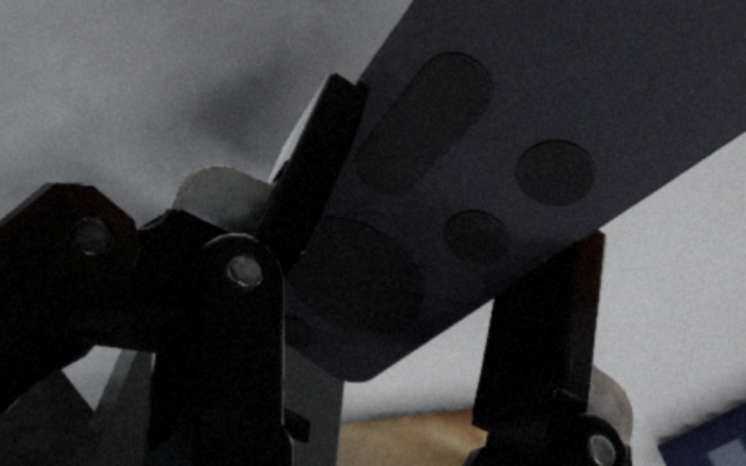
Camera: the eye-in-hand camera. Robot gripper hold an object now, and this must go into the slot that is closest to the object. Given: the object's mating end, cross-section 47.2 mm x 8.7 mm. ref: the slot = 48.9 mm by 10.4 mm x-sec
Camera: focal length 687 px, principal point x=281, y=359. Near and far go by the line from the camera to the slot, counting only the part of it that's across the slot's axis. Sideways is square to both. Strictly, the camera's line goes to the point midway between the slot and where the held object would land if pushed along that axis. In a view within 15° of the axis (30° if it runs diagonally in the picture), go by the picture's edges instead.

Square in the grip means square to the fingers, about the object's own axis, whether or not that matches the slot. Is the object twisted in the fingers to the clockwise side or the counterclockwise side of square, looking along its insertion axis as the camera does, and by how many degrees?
the clockwise side, 11 degrees

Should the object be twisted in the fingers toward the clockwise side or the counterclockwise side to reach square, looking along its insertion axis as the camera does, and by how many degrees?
the counterclockwise side, 11 degrees

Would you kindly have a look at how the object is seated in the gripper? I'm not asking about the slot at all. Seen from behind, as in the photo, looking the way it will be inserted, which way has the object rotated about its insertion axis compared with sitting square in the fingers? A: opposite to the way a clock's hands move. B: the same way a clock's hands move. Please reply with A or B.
B

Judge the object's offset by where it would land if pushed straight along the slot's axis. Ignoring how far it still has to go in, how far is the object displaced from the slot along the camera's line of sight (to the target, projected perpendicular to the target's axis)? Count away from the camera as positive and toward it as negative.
-4.5 mm

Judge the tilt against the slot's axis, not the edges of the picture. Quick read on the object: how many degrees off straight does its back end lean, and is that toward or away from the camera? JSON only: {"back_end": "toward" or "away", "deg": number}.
{"back_end": "toward", "deg": 17}

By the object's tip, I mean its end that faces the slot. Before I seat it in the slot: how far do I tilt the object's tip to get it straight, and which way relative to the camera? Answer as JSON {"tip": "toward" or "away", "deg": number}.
{"tip": "toward", "deg": 17}

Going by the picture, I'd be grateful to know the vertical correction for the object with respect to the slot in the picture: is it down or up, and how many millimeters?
Down, 4.3 mm

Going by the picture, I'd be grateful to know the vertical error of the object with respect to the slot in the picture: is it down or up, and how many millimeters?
Up, 4.3 mm

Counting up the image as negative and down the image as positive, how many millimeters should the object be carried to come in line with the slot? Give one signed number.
+4.3 mm

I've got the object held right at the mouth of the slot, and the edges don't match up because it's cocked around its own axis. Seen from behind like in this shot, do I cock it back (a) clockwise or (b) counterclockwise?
b
